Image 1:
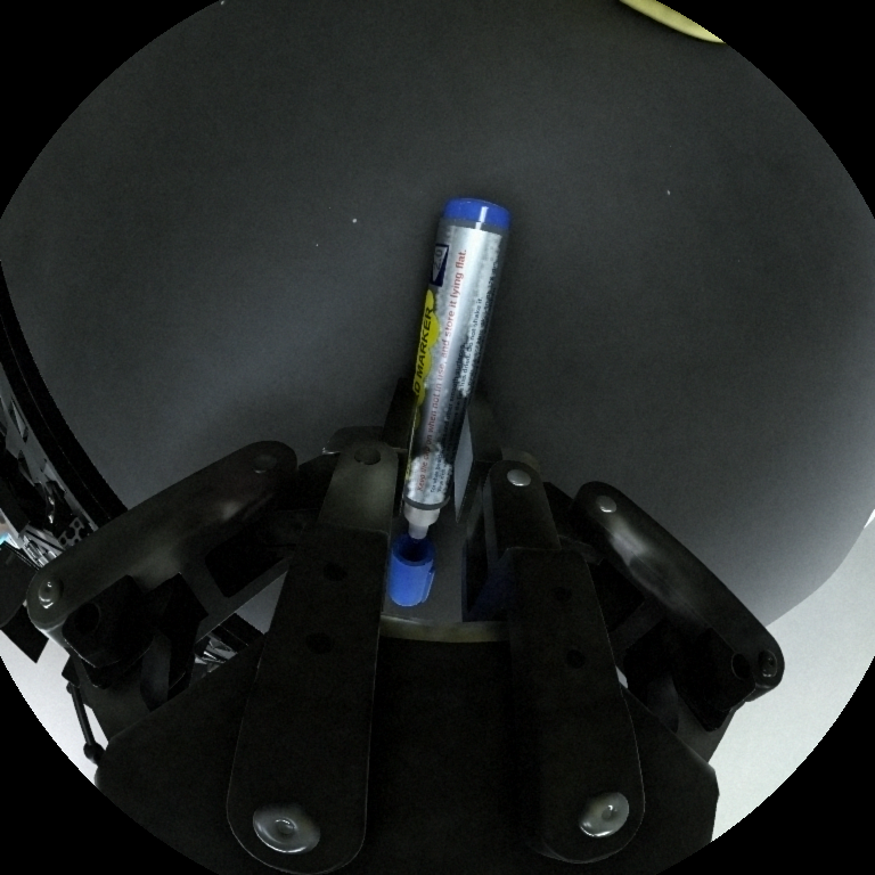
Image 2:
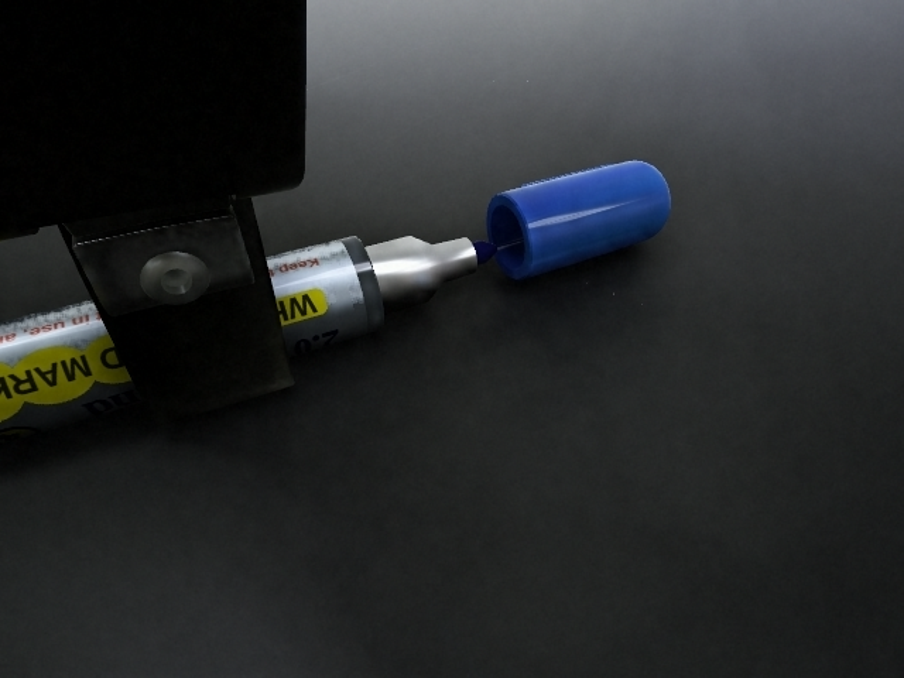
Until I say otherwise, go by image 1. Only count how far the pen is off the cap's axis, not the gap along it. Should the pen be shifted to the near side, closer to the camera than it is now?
Yes
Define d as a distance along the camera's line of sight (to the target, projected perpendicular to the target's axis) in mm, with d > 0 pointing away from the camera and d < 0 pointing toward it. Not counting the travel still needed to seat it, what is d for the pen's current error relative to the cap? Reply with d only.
2
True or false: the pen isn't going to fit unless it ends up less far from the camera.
True
